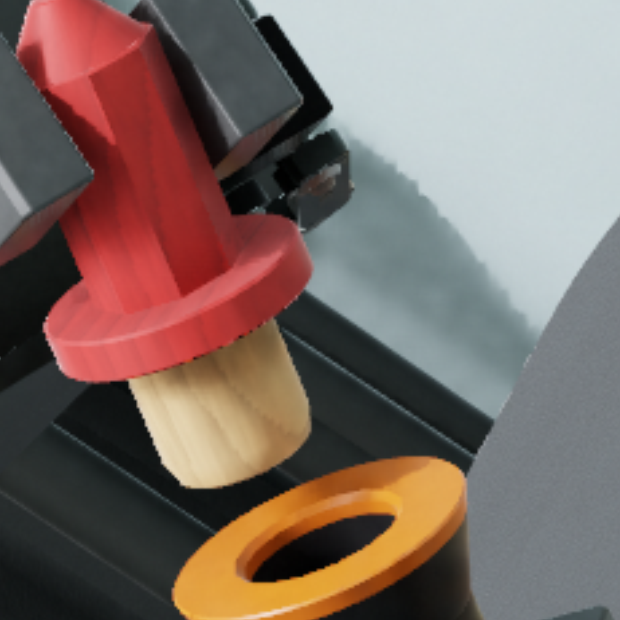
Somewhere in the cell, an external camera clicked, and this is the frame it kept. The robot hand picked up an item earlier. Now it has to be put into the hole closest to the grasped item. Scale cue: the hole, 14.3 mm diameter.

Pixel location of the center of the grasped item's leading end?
[245, 455]
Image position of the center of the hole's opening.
[317, 535]
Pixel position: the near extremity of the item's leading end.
[255, 479]
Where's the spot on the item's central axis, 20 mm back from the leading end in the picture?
[161, 256]
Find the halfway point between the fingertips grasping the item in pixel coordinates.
[121, 76]
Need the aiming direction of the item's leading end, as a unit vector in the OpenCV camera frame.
[0.36, 0.87, 0.35]
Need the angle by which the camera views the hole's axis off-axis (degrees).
69 degrees
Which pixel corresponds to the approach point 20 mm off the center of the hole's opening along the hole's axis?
[230, 337]
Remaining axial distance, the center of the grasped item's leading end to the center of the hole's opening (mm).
7.1 mm
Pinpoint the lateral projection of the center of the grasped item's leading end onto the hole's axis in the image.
[287, 466]
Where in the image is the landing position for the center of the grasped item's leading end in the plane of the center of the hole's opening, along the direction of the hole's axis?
[275, 523]
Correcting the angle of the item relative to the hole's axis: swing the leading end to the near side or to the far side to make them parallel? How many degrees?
near side, 1 degree
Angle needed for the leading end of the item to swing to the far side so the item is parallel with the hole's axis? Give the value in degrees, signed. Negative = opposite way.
-1
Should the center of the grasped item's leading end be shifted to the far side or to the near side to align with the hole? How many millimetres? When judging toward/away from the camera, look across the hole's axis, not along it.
near side, 7.1 mm
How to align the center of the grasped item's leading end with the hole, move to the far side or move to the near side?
near side
